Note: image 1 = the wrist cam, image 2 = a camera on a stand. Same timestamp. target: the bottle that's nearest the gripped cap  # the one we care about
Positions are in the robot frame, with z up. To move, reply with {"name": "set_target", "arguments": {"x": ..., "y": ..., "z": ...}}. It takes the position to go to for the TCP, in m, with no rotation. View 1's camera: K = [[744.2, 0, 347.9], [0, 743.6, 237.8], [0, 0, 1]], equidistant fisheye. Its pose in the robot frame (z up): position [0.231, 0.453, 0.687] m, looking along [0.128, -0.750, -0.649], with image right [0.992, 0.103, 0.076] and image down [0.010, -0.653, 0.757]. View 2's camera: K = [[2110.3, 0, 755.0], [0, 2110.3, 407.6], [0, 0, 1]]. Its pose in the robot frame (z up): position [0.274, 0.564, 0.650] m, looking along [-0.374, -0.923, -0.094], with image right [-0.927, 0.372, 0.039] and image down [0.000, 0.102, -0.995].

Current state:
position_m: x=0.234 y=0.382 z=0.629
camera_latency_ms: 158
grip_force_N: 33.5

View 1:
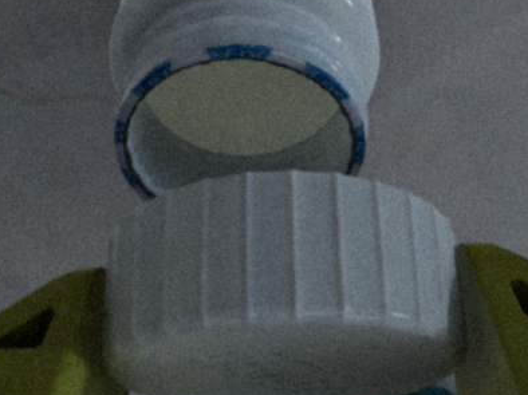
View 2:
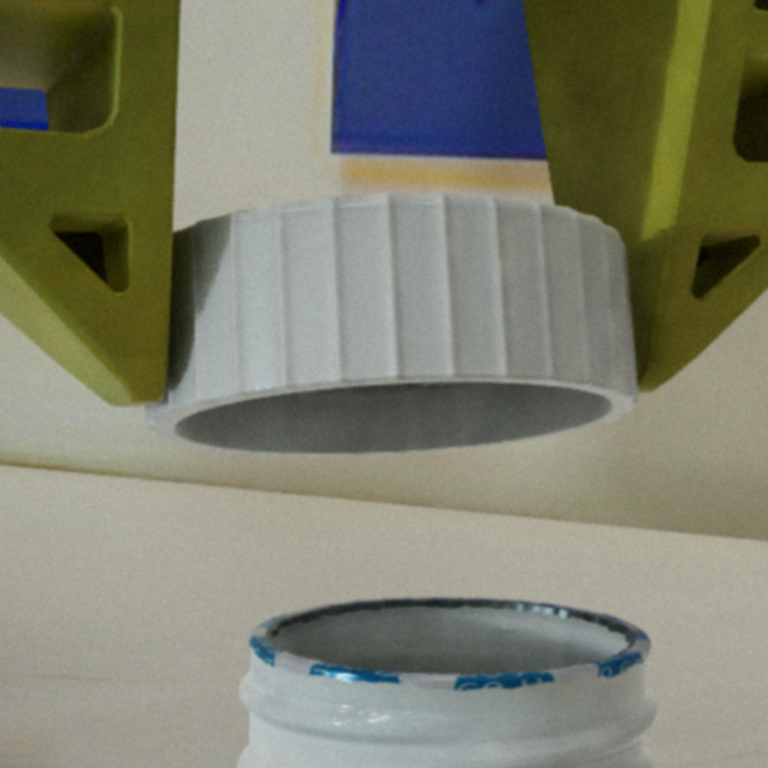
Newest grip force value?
33.5 N
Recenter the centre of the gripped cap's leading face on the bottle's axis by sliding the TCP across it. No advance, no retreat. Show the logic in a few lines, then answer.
Now at x=0.234 y=0.382 z=0.629
Move by x=-0.006 y=-0.001 z=0.000
x: 0.234 - 0.006 = 0.228
y: 0.382 - 0.001 = 0.381
z: 0.629 + 0.000 = 0.629
Answer: {"name": "set_target", "arguments": {"x": 0.228, "y": 0.381, "z": 0.629}}
